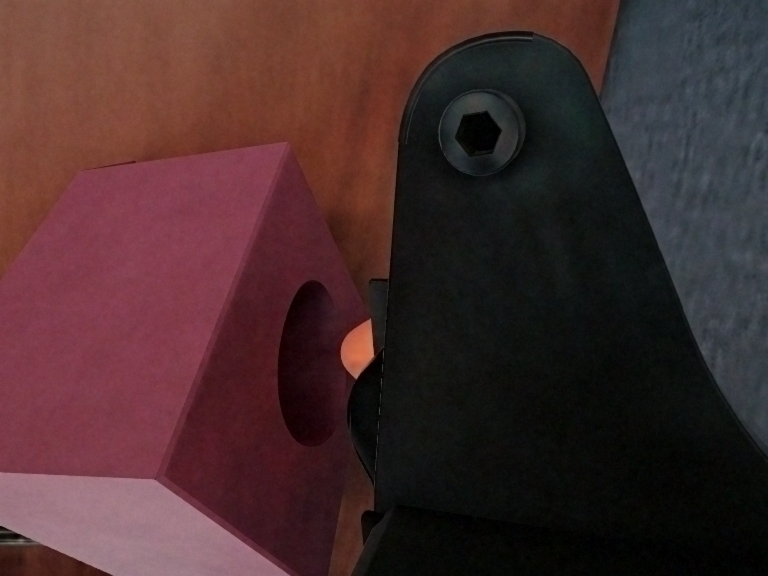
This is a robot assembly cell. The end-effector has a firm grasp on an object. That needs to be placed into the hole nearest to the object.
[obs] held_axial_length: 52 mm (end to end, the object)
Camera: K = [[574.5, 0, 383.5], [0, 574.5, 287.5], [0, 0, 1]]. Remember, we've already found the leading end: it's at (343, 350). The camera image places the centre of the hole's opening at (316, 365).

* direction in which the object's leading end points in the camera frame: [-0.93, -0.03, 0.38]
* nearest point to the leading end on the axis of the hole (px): (346, 364)
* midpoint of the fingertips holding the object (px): (535, 352)
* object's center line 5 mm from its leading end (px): (365, 352)
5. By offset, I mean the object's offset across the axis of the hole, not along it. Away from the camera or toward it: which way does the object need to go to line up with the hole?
away
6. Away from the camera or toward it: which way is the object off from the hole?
toward
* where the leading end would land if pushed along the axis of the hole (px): (313, 351)
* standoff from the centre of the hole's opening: 0.007 m
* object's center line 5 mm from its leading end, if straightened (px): (366, 349)
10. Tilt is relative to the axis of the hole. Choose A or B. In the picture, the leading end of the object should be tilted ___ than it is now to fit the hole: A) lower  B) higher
A
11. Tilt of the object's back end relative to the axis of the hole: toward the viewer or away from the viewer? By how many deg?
5° toward
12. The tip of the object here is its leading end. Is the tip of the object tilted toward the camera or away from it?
away
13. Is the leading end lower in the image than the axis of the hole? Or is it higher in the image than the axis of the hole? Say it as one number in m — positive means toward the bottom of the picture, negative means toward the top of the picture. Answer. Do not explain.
-0.003
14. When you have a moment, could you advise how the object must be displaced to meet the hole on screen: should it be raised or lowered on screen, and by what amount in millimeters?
Lowered, 3 mm
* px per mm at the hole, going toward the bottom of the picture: 4.8
